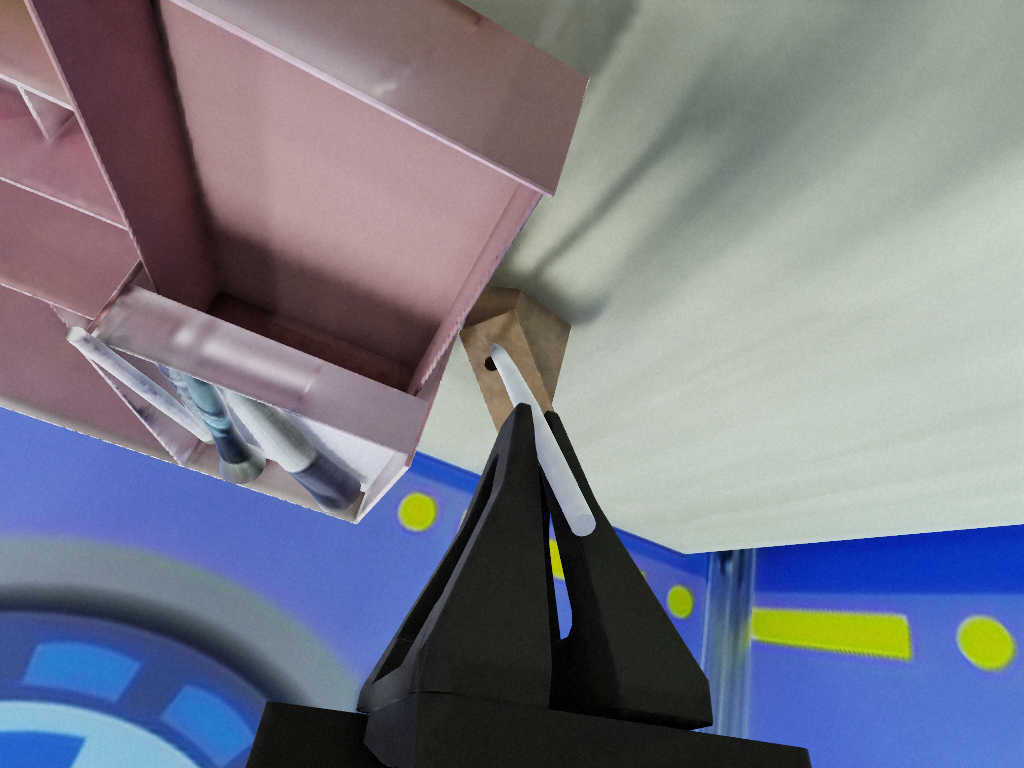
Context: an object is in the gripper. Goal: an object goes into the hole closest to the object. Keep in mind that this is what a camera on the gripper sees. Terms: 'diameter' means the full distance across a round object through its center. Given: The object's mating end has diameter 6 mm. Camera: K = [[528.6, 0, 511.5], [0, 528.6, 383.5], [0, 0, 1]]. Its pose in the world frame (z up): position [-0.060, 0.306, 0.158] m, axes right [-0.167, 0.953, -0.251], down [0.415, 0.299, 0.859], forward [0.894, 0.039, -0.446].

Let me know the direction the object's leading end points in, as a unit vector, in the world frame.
[0.74, -0.20, -0.64]
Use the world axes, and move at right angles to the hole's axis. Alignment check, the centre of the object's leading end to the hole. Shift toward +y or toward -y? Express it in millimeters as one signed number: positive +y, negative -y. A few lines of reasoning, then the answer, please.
Move to the right ≈ -1.1 mm, along [-0.13, 0.95, -0.27]
Move toward the bottom of the picture ≈ 7.2 mm, along [0.42, 0.30, 0.86]
y: -1.1 × 0.95 + 7.2 × 0.3 = 1.1 mm
=> +1.1
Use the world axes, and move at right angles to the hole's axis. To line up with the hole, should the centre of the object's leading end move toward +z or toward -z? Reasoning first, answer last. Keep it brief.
Move to the right ≈ -1.1 mm, along [-0.13, 0.95, -0.27]
Move toward the bottom of the picture ≈ 7.2 mm, along [0.42, 0.30, 0.86]
z: -1.1 × -0.27 + 7.2 × 0.86 = 6.5 mm
=> +z
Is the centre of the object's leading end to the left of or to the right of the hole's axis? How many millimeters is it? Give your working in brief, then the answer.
Leading end at (494, 346), hole at (491, 363)
Gap along the axis ≈ 2.9 mm
Pushed straight in, it lands at (494, 347)
Its miss has a component of 2.4 px to the right
Scale that way ≈ 2.26 px/mm
Offset = 2.4 / 2.26 = 1.1 mm
=> 1.1 mm right
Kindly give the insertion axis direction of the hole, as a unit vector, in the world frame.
[0.90, 0.00, -0.44]
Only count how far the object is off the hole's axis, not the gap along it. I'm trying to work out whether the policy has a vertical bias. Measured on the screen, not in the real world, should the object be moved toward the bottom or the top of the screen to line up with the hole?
Bottom
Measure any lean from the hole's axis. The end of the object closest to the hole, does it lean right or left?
It leans left.
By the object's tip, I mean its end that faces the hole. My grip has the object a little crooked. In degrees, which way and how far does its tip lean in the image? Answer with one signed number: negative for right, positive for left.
7°
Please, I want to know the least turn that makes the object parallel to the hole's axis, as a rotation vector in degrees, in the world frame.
[5, -14, 10]
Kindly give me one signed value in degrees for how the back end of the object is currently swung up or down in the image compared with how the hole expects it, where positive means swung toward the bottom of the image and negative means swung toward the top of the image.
+17°
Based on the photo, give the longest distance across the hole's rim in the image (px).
16
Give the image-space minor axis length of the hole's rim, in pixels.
15
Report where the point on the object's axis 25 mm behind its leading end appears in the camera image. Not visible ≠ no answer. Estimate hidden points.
(501, 361)
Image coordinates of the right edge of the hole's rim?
(499, 363)
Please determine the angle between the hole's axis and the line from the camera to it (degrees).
2
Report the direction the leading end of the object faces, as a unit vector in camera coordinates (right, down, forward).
[-0.15, -0.30, 0.94]
